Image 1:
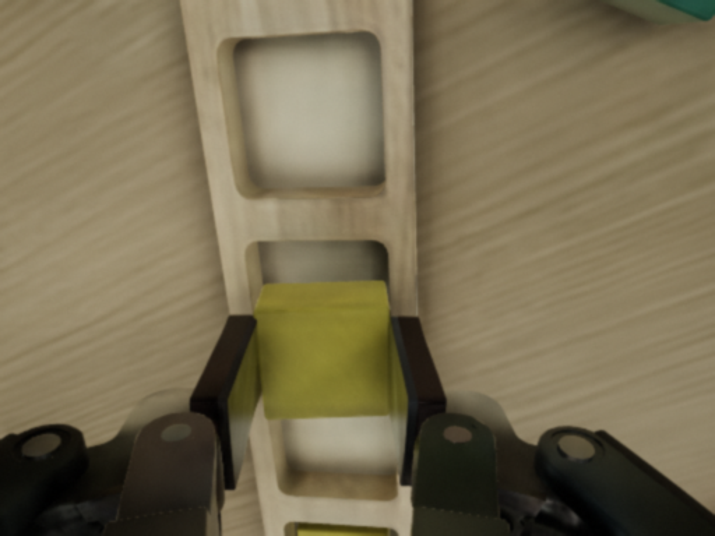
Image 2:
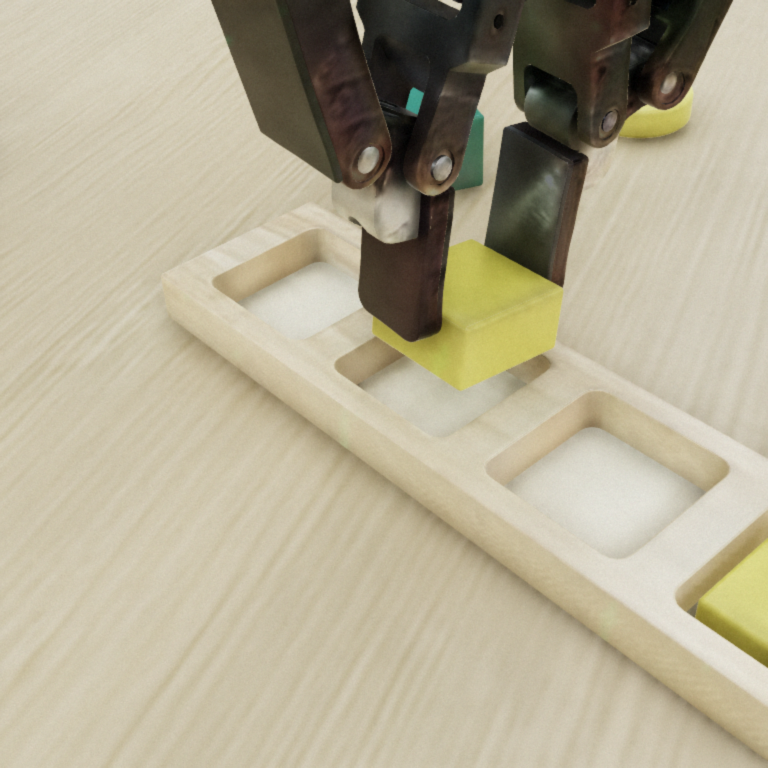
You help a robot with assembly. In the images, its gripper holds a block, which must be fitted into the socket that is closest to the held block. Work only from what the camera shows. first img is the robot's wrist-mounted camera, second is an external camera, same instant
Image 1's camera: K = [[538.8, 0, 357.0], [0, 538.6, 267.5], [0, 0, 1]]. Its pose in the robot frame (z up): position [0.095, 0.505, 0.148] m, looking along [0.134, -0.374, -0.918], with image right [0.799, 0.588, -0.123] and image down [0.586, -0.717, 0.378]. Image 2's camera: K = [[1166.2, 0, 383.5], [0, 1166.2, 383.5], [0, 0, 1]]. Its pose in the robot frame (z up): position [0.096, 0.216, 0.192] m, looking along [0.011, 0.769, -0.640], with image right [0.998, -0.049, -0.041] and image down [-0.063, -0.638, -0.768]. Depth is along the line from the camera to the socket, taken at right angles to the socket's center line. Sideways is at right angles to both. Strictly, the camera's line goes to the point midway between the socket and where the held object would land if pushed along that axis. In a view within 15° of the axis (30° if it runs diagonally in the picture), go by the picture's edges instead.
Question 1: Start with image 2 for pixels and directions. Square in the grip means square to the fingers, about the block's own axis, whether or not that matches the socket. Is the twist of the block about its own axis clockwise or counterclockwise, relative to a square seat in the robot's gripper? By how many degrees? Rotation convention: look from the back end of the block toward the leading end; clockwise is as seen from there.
counterclockwise, 3°

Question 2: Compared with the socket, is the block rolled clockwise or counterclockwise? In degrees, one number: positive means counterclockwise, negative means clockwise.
-1

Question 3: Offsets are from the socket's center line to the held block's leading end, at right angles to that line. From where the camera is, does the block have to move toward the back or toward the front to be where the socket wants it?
back

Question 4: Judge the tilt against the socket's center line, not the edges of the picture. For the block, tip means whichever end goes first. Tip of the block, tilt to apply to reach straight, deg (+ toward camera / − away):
-6°

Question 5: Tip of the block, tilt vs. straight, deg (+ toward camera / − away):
6°

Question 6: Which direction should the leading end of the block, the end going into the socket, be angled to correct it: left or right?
right
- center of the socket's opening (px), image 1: [320, 307]
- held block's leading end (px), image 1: [326, 333]
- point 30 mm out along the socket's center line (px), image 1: [295, 365]
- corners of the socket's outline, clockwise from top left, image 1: [242, 241], [388, 240], [392, 368], [260, 365]
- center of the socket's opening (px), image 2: [441, 363]
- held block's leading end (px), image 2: [462, 341]
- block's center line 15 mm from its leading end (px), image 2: [468, 286]
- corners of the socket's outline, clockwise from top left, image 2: [326, 364], [443, 296], [557, 363], [439, 442]
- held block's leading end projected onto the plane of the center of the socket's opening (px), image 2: [462, 366]
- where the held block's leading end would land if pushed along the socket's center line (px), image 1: [331, 320]

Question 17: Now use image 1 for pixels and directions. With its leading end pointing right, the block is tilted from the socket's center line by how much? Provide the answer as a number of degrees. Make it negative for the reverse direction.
-7

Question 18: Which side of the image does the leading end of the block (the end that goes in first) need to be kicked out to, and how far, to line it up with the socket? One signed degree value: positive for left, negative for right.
-7°

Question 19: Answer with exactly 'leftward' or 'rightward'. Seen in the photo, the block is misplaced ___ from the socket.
rightward
